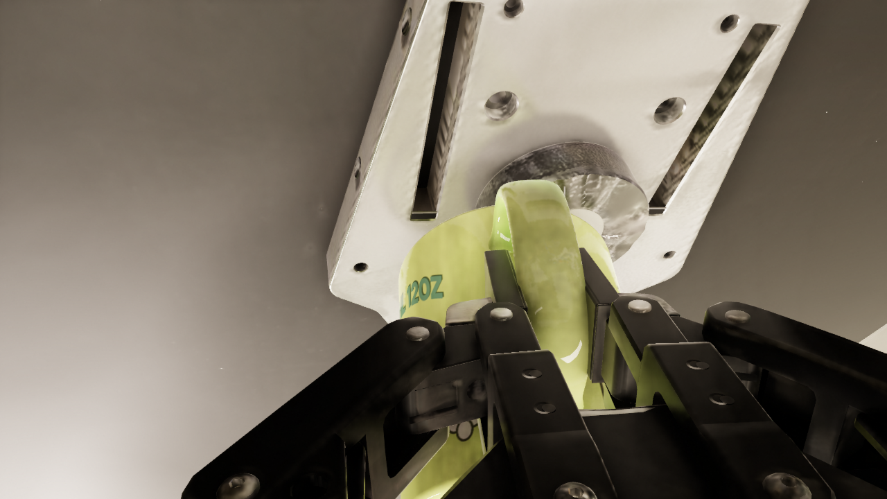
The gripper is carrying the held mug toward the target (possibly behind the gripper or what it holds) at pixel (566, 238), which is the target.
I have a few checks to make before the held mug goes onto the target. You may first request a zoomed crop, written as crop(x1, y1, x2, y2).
crop(200, 9, 690, 499)
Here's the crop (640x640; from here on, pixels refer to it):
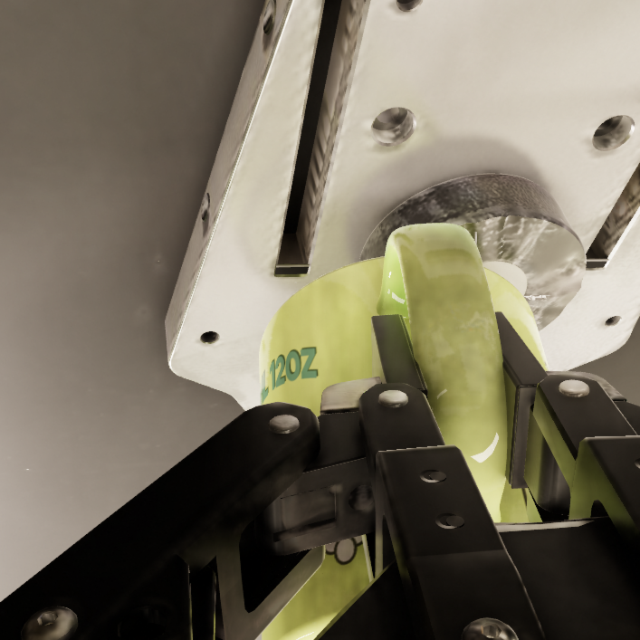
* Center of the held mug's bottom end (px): (396, 352)
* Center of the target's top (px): (478, 300)
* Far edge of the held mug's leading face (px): (427, 423)
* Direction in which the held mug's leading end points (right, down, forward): [-0.05, -0.74, 0.67]
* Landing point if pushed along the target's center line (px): (387, 324)

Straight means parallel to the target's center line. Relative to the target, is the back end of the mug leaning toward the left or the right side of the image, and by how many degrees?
Toward the left side, 7 degrees

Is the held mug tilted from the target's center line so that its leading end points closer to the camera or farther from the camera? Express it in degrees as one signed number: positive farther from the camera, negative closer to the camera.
5

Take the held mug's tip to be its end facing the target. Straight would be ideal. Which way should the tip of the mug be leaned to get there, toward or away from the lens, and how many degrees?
Toward the lens, 5°
